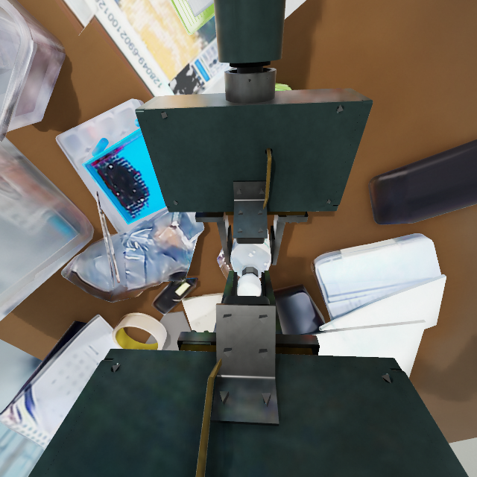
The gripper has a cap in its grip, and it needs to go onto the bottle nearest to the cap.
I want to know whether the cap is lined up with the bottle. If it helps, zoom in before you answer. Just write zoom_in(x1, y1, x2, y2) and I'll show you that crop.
zoom_in(200, 230, 300, 330)
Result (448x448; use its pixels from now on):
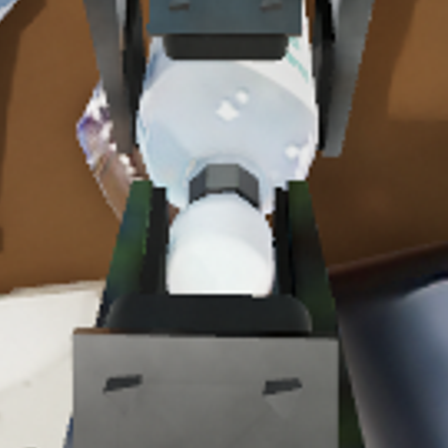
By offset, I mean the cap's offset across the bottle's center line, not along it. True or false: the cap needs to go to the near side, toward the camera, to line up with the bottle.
False
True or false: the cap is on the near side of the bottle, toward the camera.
True
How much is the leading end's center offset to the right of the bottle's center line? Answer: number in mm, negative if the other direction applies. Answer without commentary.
-0.7
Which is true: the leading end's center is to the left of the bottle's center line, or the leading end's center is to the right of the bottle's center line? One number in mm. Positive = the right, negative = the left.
-0.7
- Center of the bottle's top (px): (224, 218)
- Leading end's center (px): (220, 242)
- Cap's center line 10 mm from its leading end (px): (219, 270)
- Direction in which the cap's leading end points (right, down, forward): [0.07, -0.35, 0.94]
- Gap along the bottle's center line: 11.8 mm
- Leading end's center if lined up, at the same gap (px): (223, 254)
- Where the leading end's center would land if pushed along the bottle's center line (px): (221, 207)
